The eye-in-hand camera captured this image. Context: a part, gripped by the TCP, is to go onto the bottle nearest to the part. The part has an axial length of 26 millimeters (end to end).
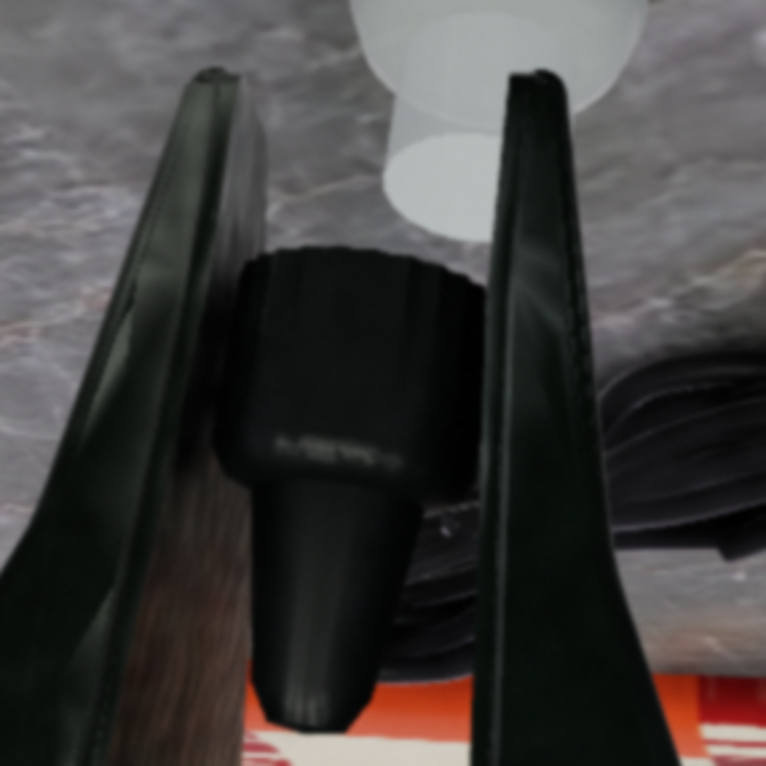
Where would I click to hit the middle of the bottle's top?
[474, 190]
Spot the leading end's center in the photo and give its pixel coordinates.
[367, 290]
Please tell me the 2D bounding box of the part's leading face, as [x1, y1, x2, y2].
[240, 244, 495, 330]
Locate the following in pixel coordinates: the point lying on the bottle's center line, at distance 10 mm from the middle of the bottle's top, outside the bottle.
[459, 324]
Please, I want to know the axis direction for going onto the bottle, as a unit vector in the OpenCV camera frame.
[0.14, -0.85, 0.51]
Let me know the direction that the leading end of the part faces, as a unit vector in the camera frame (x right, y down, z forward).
[0.14, -0.95, 0.29]
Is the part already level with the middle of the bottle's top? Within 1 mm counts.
No
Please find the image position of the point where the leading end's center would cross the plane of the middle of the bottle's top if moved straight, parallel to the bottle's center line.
[388, 150]
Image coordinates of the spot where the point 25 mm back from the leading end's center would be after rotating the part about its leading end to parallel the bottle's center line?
[307, 694]
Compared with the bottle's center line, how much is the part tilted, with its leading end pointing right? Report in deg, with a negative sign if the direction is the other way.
0.0
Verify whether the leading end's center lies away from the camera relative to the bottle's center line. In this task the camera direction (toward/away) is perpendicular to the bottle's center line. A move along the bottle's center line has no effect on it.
No
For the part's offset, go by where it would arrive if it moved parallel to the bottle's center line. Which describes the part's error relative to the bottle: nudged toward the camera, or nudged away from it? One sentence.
It's nudged toward the camera.
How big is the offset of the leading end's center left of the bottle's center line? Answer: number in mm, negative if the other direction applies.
6
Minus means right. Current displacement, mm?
6 mm
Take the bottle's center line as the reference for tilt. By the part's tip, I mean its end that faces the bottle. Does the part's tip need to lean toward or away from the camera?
It needs to lean away from the camera.
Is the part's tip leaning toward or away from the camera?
It's leaning toward the camera.
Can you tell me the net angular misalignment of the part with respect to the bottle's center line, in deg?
14.2°
